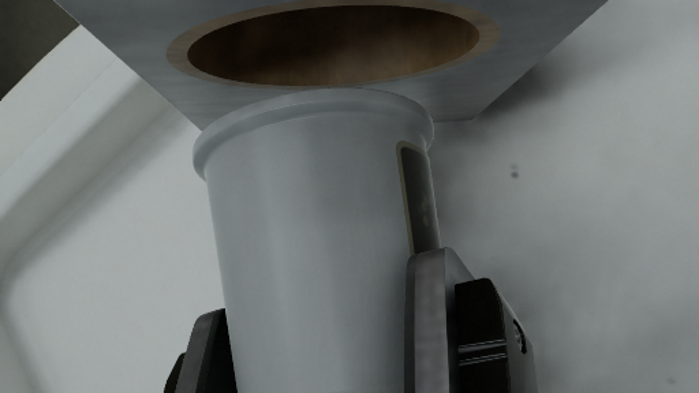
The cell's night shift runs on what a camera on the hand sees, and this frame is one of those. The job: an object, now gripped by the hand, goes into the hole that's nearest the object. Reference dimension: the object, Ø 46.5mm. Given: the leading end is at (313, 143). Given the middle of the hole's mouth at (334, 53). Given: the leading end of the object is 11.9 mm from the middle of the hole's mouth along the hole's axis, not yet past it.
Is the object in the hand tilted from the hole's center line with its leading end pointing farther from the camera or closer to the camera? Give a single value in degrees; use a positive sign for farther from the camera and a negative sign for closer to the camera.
15

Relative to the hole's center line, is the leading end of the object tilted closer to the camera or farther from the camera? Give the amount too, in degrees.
Farther, 15 degrees

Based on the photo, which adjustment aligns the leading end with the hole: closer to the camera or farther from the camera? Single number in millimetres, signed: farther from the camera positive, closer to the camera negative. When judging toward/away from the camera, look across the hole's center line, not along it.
-21.2

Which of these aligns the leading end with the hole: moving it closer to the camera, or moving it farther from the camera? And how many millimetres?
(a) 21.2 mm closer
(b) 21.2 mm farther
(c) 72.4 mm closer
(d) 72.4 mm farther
a

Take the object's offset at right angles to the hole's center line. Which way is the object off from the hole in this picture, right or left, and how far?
Left, 4.8 mm

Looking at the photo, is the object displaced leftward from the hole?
Yes

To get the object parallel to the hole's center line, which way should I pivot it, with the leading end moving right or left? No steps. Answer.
Right

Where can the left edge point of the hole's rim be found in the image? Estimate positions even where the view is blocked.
(189, 62)

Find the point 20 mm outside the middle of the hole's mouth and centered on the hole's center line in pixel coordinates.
(342, 172)

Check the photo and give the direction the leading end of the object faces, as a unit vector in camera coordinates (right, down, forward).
[-0.15, -0.94, 0.32]

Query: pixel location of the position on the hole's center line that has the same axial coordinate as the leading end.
(339, 123)
